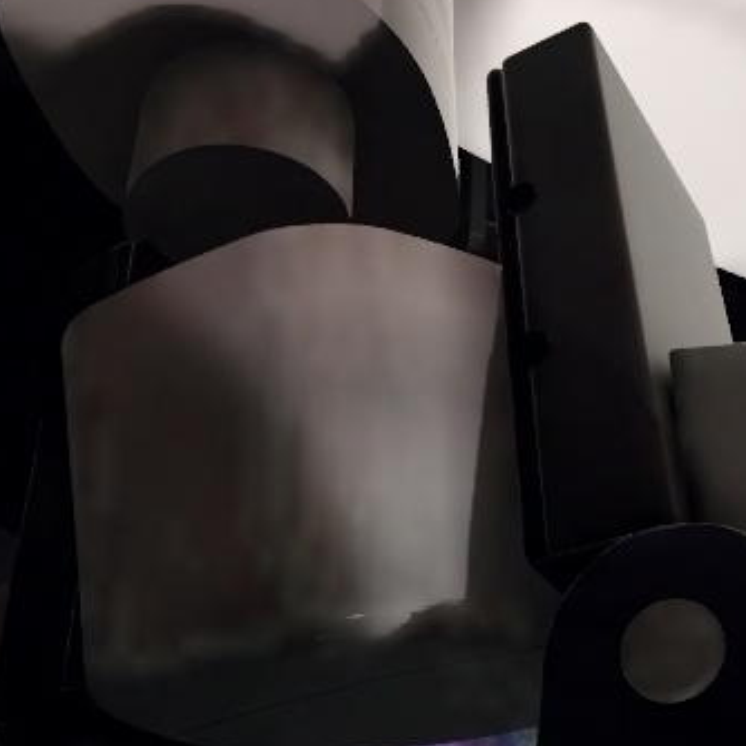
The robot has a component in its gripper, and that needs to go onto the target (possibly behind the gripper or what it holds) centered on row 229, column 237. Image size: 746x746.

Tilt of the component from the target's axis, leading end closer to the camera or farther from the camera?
closer

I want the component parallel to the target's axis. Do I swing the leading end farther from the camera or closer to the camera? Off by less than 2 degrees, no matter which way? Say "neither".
farther

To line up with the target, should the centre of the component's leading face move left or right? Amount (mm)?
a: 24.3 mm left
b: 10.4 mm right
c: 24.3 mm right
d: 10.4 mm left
d

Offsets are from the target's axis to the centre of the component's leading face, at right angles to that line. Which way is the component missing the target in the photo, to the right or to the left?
It's missing it to the right.

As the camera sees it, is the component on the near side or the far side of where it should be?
the near side

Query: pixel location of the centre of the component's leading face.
(372, 388)

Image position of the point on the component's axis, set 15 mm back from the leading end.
(407, 604)

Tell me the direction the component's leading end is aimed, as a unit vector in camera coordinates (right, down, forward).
[-0.14, -0.91, 0.38]

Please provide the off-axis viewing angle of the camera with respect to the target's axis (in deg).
47

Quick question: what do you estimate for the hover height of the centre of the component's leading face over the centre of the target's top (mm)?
18.4

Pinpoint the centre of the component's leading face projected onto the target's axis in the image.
(219, 422)

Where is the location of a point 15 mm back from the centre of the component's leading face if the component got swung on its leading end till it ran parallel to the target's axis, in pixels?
(370, 588)

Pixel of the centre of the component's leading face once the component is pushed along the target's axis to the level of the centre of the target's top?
(374, 192)
